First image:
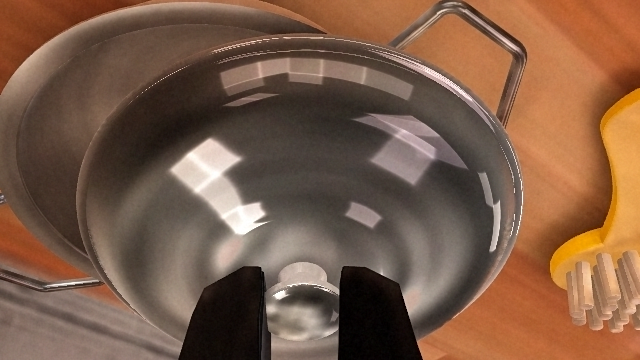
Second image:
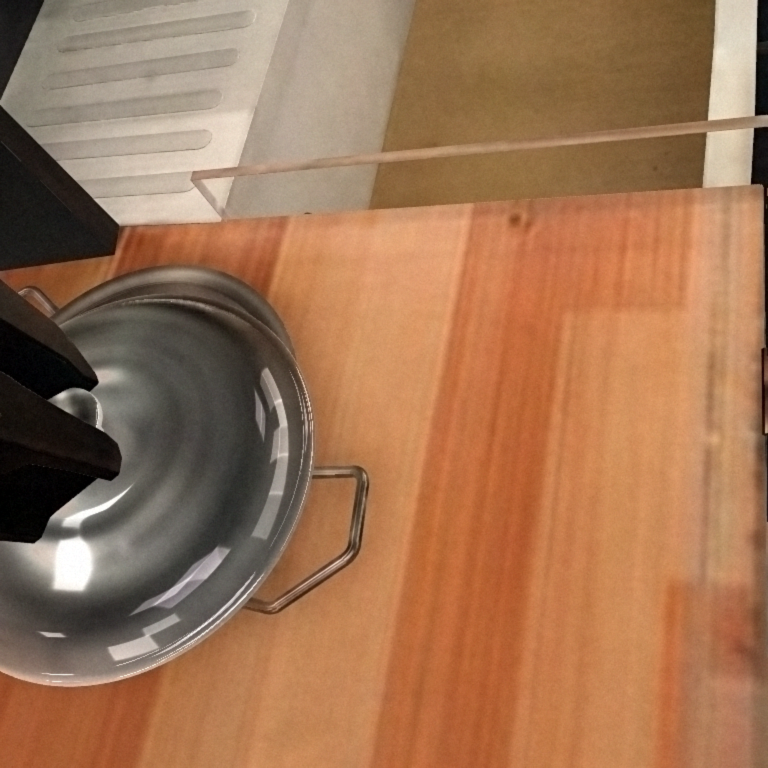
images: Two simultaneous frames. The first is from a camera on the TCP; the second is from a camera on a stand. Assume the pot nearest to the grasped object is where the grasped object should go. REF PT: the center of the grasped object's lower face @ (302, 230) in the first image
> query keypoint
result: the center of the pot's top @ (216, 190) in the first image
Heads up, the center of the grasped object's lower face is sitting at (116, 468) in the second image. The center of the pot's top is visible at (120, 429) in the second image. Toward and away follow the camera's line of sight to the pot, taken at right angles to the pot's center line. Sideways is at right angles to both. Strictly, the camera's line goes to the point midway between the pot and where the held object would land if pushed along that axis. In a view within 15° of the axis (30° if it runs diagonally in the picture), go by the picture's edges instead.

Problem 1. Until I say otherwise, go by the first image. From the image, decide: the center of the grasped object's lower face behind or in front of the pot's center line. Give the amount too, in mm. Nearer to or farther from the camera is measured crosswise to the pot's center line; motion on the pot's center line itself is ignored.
In front, 3 mm
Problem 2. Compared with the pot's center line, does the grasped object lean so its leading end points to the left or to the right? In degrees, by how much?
0°
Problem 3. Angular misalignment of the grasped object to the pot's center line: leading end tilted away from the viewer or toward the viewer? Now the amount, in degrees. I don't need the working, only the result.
Away, 6°
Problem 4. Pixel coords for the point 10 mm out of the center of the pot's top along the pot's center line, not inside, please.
(212, 224)
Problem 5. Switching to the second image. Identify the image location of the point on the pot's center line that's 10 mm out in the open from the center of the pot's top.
(95, 412)
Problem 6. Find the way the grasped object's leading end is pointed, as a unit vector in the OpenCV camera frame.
[0.23, 0.48, 0.84]
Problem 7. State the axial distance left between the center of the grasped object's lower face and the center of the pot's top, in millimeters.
13 mm
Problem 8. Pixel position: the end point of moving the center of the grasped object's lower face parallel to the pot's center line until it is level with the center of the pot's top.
(148, 487)
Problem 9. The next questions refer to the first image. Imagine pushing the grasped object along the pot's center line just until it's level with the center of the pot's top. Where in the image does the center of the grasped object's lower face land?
(302, 186)
